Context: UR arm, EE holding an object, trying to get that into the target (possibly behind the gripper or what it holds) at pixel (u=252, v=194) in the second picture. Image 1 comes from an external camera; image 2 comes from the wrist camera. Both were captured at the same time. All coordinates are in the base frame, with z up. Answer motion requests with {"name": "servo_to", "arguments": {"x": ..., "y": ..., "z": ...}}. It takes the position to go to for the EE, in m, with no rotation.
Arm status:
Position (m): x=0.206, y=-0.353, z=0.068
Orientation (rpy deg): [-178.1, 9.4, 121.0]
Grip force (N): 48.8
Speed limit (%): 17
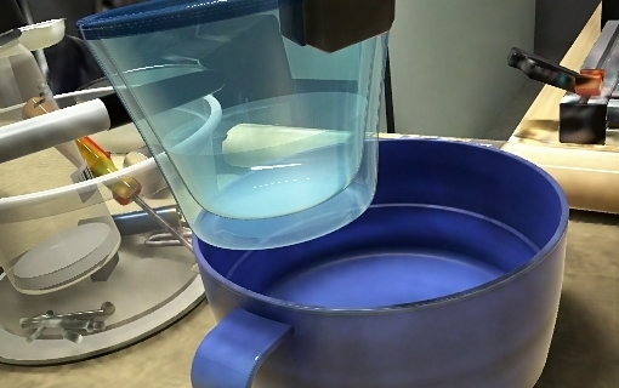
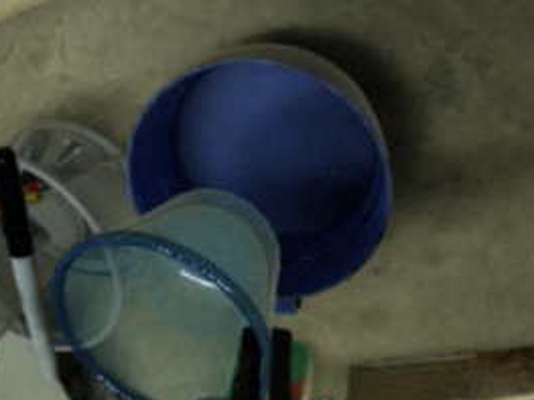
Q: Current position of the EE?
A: x=0.206, y=-0.353, z=0.068
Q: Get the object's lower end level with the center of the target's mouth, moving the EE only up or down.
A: {"name": "servo_to", "arguments": {"x": 0.206, "y": -0.353, "z": 0.064}}
